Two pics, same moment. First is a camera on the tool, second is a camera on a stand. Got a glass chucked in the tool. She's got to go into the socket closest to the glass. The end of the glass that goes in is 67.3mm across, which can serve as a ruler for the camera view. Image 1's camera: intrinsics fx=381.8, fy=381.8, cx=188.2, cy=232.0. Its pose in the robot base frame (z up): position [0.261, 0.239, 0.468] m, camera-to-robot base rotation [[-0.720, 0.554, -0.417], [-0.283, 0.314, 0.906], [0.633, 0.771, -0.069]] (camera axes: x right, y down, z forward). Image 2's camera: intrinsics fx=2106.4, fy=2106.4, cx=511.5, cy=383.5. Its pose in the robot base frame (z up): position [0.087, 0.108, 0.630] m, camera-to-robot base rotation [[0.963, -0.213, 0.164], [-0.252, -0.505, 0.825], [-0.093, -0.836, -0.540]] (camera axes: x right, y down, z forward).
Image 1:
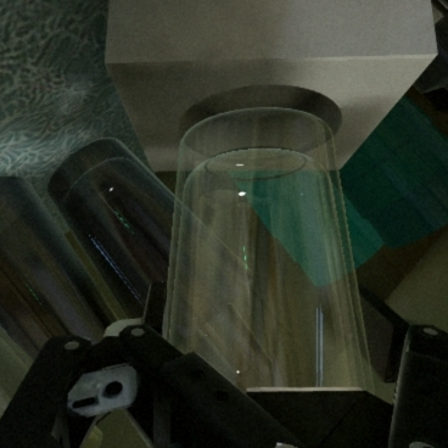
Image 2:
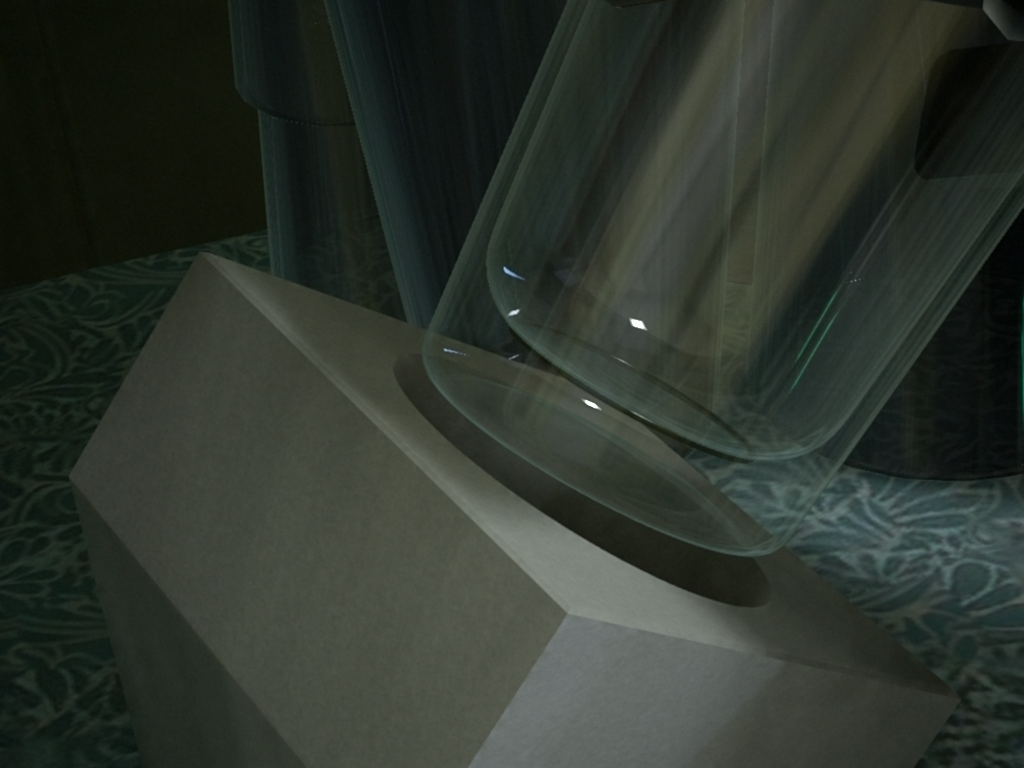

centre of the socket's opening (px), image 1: [257, 131]
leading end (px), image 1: [253, 137]
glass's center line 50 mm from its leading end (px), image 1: [257, 253]
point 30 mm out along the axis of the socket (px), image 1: [258, 198]
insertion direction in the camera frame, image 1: [0.02, -0.98, 0.21]
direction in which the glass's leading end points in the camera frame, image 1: [-0.01, -0.99, 0.15]
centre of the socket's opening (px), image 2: [583, 475]
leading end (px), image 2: [594, 459]
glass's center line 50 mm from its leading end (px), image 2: [752, 173]
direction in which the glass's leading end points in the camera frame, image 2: [-0.47, 0.87, 0.17]
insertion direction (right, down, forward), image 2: [-0.52, 0.83, 0.20]
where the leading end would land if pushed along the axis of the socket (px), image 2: [585, 473]
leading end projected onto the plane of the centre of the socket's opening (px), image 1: [253, 132]
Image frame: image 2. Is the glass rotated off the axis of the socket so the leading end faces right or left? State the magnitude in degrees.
right, 4°
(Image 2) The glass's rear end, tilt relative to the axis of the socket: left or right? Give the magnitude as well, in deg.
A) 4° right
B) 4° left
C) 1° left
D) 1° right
B
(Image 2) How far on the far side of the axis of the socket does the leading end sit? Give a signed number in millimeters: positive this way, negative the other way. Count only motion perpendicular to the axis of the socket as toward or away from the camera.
1.8
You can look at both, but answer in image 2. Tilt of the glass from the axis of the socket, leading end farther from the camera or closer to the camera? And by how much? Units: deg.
closer, 1°
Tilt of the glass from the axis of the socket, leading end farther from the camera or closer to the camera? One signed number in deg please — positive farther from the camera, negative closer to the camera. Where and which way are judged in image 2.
-1
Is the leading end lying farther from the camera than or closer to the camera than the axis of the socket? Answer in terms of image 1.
farther
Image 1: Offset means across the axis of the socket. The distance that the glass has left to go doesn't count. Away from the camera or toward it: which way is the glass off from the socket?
away
